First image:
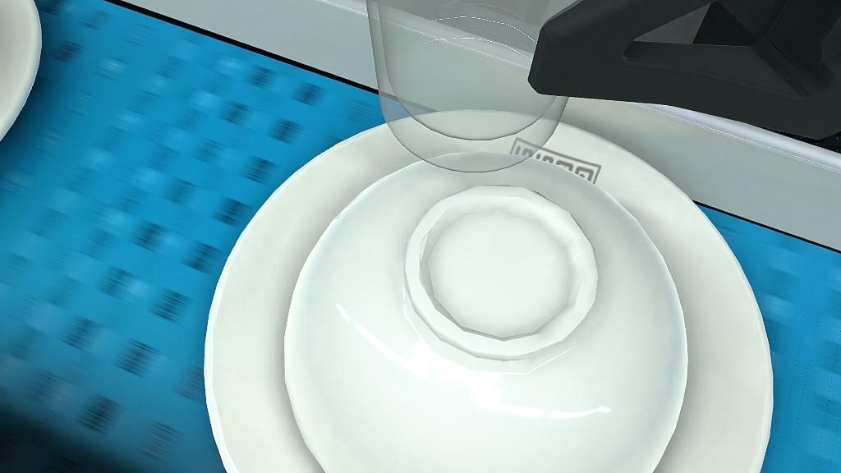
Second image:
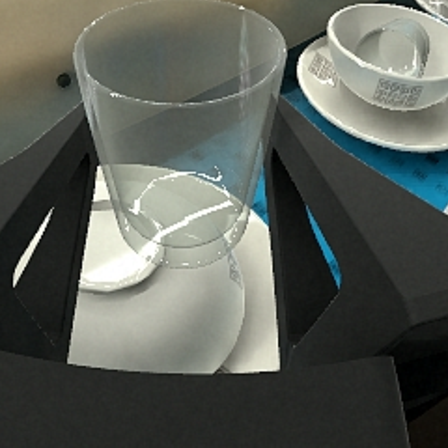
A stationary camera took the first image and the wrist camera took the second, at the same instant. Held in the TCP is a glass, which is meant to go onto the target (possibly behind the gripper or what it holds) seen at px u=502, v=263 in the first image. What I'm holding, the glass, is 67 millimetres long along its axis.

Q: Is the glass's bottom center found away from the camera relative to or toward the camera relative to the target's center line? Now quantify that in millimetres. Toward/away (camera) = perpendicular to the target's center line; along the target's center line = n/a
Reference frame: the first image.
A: away, 26 mm

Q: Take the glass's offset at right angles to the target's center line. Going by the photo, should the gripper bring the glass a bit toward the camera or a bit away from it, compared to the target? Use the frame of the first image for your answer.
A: A bit toward the camera, 26 mm.

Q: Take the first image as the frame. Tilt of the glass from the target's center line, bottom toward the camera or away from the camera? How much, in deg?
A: away, 1 deg

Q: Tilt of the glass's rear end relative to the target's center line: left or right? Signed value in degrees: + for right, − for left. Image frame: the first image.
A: 0
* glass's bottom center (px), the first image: (470, 103)
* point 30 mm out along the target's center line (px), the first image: (518, 193)
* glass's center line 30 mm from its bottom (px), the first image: (482, 3)
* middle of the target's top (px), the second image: (104, 238)
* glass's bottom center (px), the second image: (182, 219)
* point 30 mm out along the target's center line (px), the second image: (93, 188)
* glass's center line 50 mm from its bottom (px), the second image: (181, 98)
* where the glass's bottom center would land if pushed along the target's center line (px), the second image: (182, 256)
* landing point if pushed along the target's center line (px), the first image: (463, 164)

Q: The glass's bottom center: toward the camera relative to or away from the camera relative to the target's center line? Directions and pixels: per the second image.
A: toward

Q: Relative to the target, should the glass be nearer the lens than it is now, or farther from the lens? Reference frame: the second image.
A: Farther
